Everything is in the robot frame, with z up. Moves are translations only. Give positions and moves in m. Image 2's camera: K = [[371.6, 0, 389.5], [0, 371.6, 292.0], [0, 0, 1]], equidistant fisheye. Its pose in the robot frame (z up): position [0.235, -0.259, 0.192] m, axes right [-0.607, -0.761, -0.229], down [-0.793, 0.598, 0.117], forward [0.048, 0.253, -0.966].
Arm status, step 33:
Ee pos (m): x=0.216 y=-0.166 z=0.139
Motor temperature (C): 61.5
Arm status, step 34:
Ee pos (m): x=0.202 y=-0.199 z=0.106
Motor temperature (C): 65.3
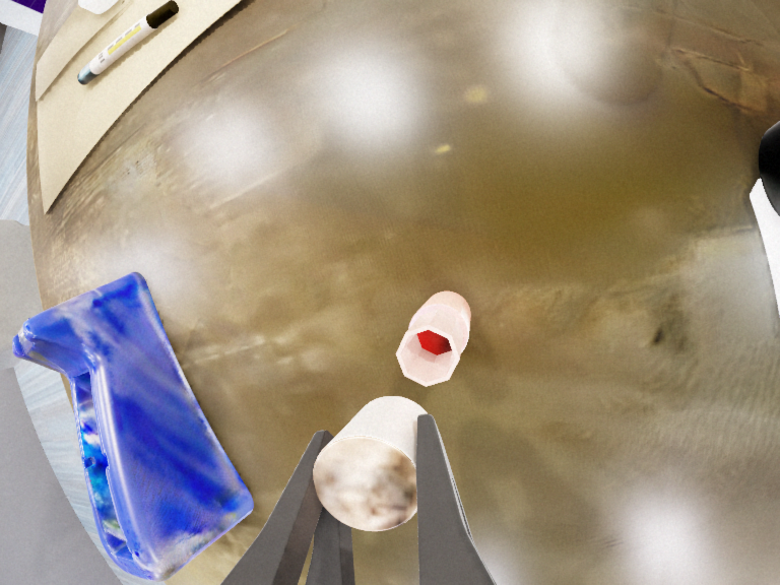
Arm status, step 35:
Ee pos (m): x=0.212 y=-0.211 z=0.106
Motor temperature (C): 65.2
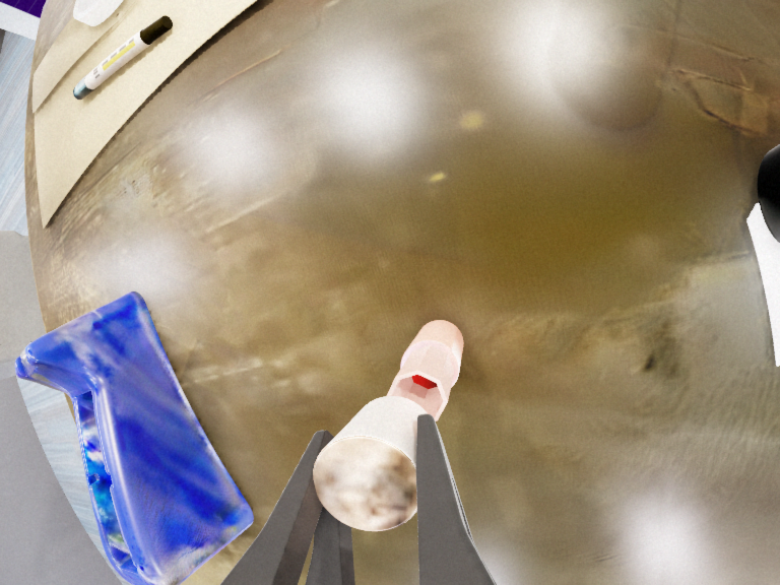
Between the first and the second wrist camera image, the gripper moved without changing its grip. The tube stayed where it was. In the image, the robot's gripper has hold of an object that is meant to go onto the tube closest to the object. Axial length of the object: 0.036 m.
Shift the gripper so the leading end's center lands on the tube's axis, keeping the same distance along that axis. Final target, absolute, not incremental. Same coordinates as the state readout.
x=0.215 y=-0.219 z=0.106
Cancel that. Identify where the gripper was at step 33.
x=0.216 y=-0.166 z=0.139
